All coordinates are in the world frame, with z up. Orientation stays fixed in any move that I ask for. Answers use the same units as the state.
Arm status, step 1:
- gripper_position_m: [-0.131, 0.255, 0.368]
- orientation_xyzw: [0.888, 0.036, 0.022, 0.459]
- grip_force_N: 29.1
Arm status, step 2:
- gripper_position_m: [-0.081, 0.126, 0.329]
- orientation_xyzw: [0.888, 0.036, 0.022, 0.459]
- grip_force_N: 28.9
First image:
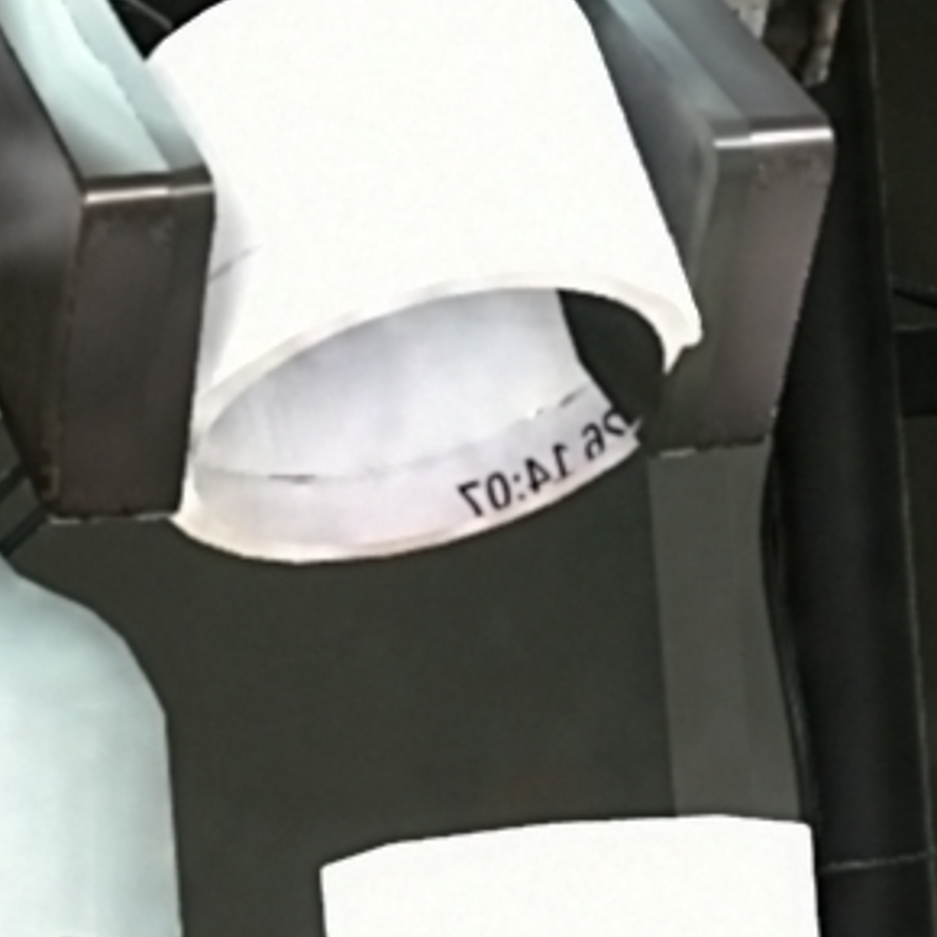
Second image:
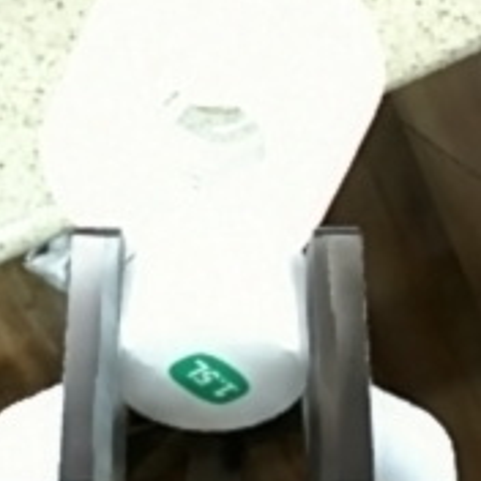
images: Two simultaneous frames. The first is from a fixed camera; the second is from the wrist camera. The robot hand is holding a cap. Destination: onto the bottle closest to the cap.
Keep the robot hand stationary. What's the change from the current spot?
[0.000, 0.000, 0.000]
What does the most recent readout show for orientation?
[0.888, 0.036, 0.022, 0.459]
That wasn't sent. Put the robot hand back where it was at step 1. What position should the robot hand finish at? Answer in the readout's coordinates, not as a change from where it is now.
[-0.131, 0.255, 0.368]
